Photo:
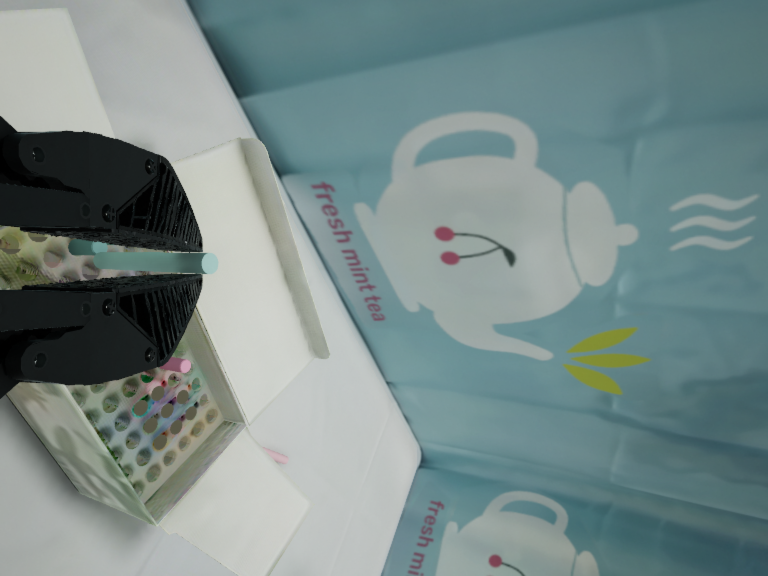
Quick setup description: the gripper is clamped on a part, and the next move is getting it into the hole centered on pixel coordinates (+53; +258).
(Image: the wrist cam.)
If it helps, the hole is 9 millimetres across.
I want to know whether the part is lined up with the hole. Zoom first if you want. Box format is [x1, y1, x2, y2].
[20, 190, 160, 330]
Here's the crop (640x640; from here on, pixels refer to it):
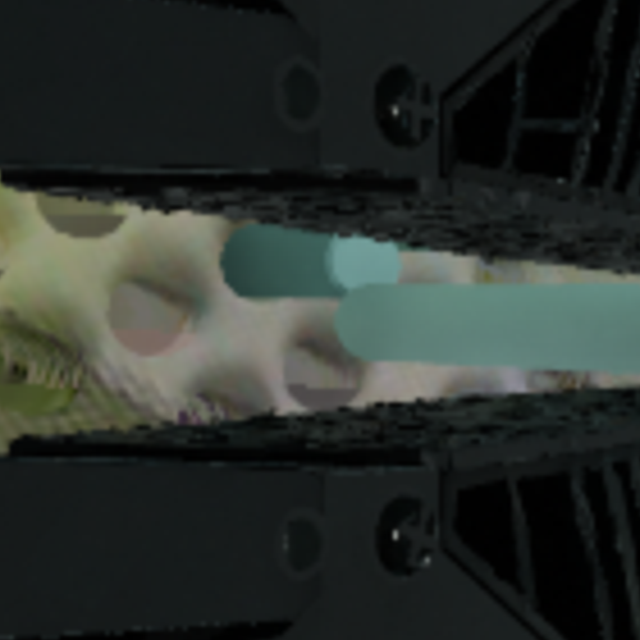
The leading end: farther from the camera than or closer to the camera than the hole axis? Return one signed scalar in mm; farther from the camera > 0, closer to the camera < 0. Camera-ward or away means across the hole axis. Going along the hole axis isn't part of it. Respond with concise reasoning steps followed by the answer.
Leading end at (370, 322), hole at (153, 315)
Gap along the axis ≈ 25.7 mm
Pushed straight in, it lands at (227, 318)
Its miss has a component of 73.6 px farther from the camera
Scale that way ≈ 10.14 px/mm
Offset = 73.6 / 10.14 = 7.3 mm
Final answer: 7.3
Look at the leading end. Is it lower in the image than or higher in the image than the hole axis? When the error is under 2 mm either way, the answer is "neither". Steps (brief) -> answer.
Leading end at (370, 322), hole at (153, 315)
Gap along the axis ≈ 25.7 mm
Pushed straight in, it lands at (227, 318)
Its miss has a component of 1.0 px down in the image
Scale that way ≈ 9.43 px/mm
Offset = 1.0 / 9.43 = 0.1 mm
Final answer: neither
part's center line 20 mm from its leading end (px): (496, 326)
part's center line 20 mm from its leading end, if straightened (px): (493, 326)
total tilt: 1°
